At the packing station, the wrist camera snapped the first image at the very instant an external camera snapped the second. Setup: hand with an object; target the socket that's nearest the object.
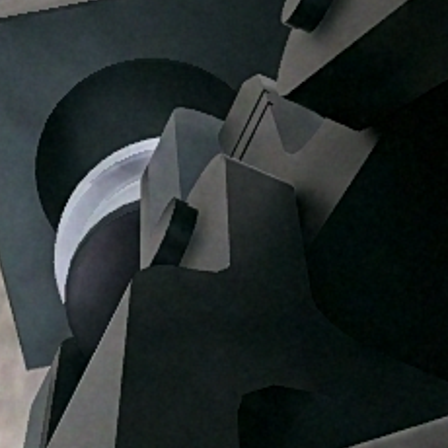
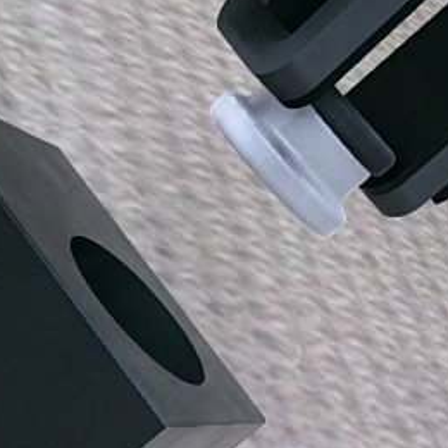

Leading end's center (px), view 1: (177, 250)
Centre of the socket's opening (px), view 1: (152, 173)
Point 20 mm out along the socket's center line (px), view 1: (149, 233)
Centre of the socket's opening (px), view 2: (139, 310)
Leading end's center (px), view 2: (266, 176)
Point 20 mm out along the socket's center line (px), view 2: (252, 212)
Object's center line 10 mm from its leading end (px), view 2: (323, 124)
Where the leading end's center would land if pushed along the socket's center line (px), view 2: (129, 294)
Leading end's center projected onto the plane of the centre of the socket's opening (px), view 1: (178, 173)
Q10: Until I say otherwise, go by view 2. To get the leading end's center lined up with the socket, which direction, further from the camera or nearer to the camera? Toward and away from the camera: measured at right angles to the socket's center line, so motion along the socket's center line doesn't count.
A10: Nearer
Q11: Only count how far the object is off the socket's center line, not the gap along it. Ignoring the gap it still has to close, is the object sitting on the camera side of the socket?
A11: No
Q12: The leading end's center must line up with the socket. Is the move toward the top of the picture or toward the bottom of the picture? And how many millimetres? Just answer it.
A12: Down, 2.4 mm
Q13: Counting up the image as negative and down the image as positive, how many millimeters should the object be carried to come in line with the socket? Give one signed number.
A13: +2.4 mm
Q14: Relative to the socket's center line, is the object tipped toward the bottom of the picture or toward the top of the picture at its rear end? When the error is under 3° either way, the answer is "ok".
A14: ok
